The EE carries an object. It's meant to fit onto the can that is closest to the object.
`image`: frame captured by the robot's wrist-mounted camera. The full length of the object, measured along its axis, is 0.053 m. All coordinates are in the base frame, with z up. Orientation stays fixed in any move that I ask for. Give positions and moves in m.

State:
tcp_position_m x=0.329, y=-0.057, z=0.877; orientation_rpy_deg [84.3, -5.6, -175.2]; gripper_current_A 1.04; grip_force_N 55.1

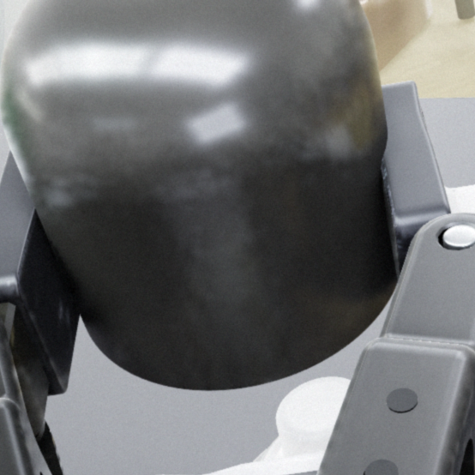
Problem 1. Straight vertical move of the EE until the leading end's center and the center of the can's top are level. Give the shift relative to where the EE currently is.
x=0.000, y=0.000, z=-0.033
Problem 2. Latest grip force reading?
55.1 N
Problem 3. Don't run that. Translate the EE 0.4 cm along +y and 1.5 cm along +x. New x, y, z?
x=0.344, y=-0.053, z=0.877
